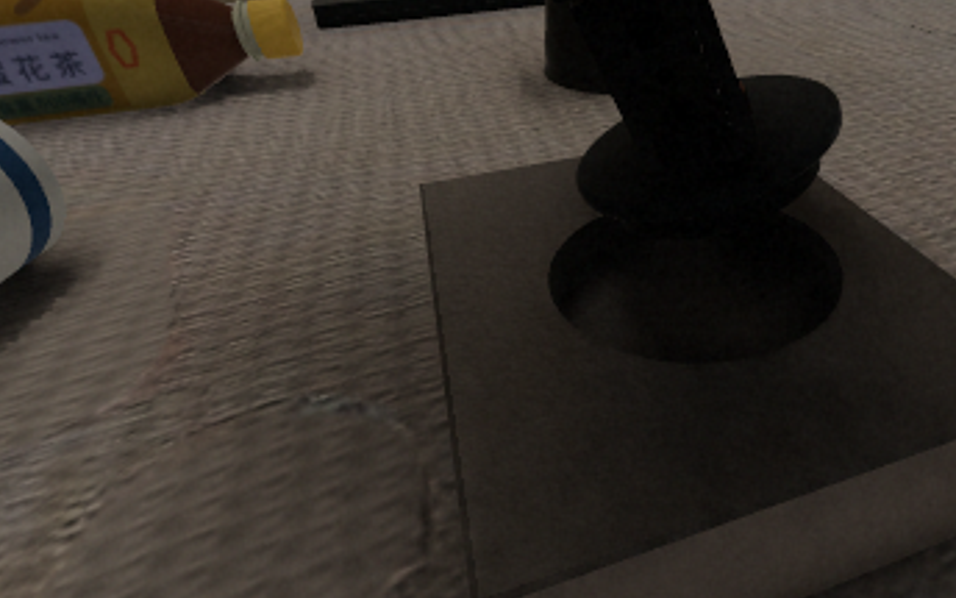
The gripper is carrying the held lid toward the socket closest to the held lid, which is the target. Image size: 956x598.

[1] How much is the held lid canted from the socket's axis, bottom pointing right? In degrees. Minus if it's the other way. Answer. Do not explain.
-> 15.6
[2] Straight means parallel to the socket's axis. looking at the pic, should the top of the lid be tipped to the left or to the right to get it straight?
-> right
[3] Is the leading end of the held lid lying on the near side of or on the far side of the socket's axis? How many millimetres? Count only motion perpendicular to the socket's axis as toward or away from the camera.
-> 20.4 mm to the far side
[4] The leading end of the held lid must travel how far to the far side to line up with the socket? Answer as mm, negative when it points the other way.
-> -20.4
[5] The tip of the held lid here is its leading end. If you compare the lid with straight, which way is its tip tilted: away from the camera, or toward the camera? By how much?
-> Away from the camera, 1.6 degrees
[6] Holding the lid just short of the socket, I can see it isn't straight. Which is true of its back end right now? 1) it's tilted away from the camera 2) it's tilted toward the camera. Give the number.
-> 2
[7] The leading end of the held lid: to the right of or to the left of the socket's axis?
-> Right
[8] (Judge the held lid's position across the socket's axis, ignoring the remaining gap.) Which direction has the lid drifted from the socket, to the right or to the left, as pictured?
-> It has drifted to the right.
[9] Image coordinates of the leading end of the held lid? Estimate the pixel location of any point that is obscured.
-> (715, 180)
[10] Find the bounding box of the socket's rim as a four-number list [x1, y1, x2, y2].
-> [548, 196, 842, 362]
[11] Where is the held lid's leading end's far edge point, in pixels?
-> (714, 137)
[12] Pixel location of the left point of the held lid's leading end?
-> (617, 204)
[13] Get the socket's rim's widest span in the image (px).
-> 295
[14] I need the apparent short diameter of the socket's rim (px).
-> 166
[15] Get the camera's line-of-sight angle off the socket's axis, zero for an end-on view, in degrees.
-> 56.2
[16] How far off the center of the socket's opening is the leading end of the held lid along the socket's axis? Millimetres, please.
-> 10.1 mm
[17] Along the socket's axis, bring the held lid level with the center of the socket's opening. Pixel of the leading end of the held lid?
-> (714, 217)
